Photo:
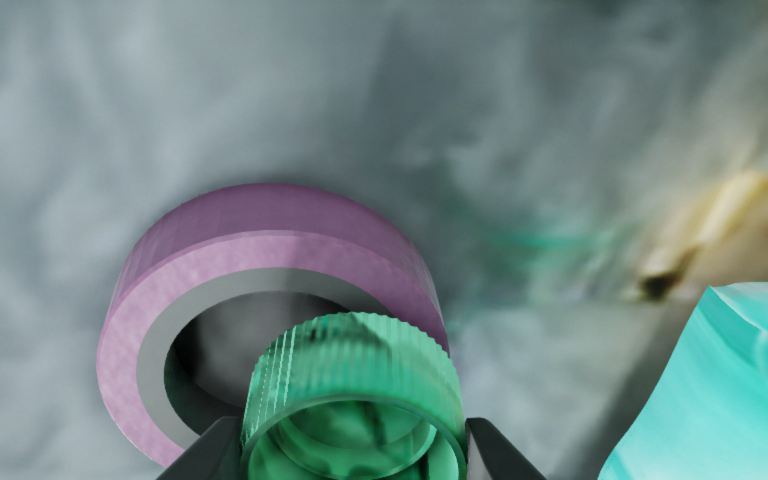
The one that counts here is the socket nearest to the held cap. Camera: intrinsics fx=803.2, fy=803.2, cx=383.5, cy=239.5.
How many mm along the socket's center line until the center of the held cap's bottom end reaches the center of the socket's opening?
3 mm

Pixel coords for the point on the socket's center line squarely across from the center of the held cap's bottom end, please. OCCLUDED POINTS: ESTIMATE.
(277, 392)

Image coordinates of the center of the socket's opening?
(277, 379)

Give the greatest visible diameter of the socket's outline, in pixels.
224 px

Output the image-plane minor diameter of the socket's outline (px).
166 px

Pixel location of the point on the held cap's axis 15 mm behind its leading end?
(353, 466)

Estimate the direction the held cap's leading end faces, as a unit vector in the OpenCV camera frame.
[-0.01, -0.53, 0.85]

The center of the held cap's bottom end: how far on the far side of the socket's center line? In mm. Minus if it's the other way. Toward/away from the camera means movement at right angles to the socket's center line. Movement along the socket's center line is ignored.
0

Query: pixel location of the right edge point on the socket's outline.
(387, 374)

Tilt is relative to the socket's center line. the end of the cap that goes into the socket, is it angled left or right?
right

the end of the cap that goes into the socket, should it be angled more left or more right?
left

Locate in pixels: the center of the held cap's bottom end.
(355, 390)

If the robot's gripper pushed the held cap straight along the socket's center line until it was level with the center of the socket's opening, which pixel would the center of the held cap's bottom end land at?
(354, 377)

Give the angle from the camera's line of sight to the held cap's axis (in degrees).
43 degrees

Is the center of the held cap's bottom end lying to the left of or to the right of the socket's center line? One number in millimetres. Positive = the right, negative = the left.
12

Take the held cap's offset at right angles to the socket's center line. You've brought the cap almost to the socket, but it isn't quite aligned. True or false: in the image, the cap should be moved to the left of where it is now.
True

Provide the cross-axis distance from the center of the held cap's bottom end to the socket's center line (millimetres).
12 mm
